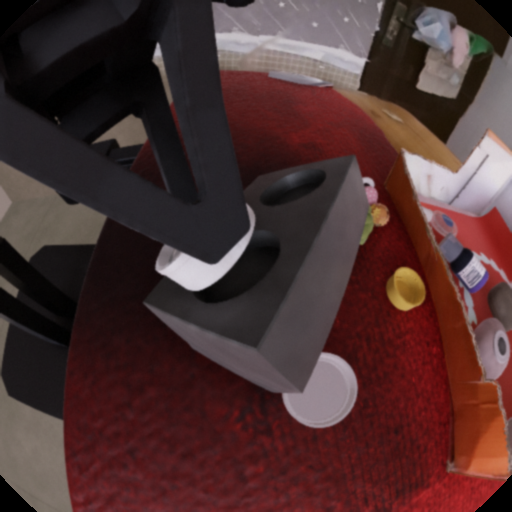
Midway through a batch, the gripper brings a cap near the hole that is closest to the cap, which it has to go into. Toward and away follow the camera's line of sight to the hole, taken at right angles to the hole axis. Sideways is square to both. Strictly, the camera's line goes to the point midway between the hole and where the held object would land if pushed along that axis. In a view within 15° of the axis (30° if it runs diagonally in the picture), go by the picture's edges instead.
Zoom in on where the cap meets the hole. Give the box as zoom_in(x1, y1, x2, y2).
zoom_in(140, 170, 320, 350)
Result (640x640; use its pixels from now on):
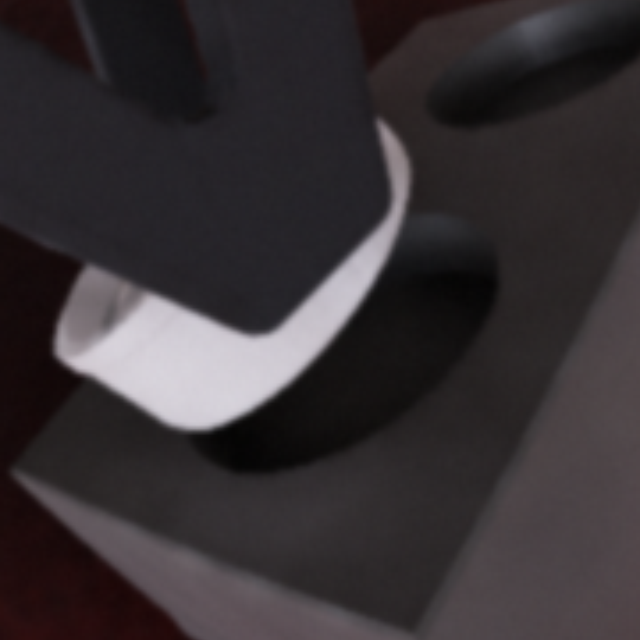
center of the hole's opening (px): [331, 328]
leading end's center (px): [285, 283]
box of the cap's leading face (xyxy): [173, 147, 418, 437]
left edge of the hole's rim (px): [186, 432]
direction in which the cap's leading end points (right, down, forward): [0.66, 0.57, 0.49]
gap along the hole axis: 6.2 mm
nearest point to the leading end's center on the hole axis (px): [297, 281]
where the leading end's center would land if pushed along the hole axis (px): [318, 330]
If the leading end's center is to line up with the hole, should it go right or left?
right
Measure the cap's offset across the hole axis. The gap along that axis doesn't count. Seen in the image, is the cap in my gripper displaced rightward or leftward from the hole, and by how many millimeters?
Leftward, 1.1 mm
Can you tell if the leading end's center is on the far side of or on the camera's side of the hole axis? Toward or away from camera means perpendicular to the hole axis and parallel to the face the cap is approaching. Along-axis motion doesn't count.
far side
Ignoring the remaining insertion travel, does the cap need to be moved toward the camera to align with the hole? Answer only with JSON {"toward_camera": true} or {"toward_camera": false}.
{"toward_camera": true}
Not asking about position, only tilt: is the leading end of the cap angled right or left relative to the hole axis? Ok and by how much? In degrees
15° right
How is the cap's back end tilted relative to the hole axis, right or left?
left
